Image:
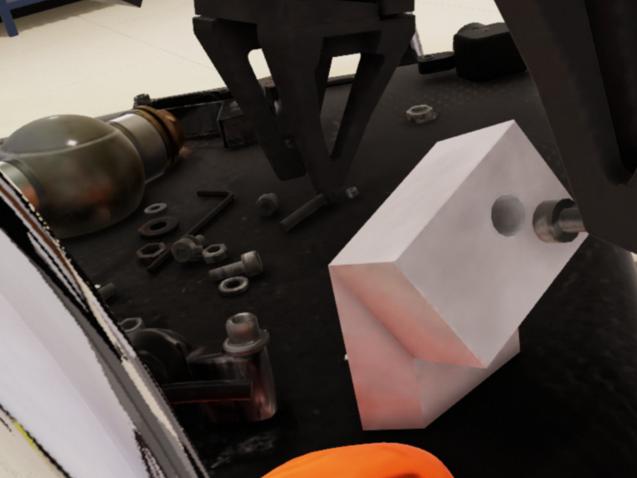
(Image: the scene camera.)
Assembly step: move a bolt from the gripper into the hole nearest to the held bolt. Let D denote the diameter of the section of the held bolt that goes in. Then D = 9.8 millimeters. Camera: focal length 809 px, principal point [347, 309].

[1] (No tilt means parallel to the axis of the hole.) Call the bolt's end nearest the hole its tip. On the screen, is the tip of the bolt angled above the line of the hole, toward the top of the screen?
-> Yes

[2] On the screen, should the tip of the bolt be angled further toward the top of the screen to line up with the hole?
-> No

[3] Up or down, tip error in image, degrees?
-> Up 2°

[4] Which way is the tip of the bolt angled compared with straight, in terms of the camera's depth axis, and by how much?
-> Toward the camera, 7°

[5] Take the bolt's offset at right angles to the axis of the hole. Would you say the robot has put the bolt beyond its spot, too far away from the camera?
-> No

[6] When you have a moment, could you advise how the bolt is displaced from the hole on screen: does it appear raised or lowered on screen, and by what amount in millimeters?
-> Lowered, 2.5 mm
